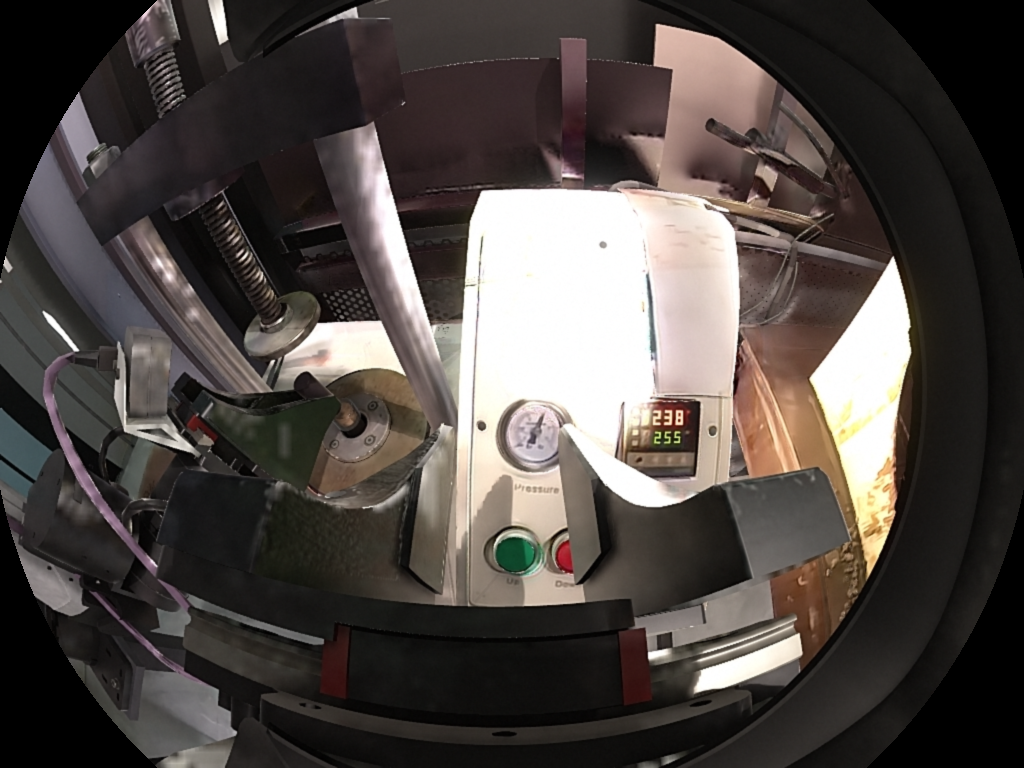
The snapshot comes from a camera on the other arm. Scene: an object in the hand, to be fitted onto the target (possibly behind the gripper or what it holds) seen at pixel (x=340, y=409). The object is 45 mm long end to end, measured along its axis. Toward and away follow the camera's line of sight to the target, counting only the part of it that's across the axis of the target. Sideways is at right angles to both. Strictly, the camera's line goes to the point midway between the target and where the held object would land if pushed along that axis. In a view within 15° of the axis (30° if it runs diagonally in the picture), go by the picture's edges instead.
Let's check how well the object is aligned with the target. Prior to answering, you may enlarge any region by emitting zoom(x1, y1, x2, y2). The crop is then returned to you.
zoom(270, 350, 370, 450)
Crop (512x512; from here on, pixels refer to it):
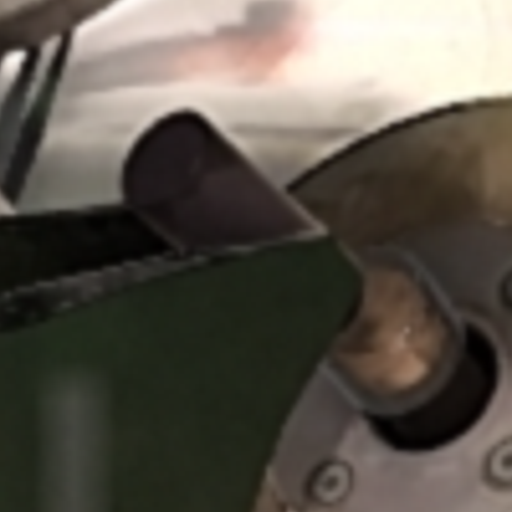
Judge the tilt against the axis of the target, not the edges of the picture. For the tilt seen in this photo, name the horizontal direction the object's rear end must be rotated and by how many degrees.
Right, 7.6°
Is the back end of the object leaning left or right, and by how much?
Left, 7.6°
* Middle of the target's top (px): [360, 302]
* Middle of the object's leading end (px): [324, 301]
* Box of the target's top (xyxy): [298, 242, 423, 365]
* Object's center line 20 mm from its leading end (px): [255, 241]
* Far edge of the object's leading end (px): [302, 272]
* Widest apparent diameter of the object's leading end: 107 px
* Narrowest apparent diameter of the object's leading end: 72 px
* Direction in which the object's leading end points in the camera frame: [0.18, 0.52, 0.83]
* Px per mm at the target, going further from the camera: 4.3
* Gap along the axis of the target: 5.5 mm
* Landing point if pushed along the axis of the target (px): [338, 319]
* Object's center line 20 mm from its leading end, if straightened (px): [269, 233]
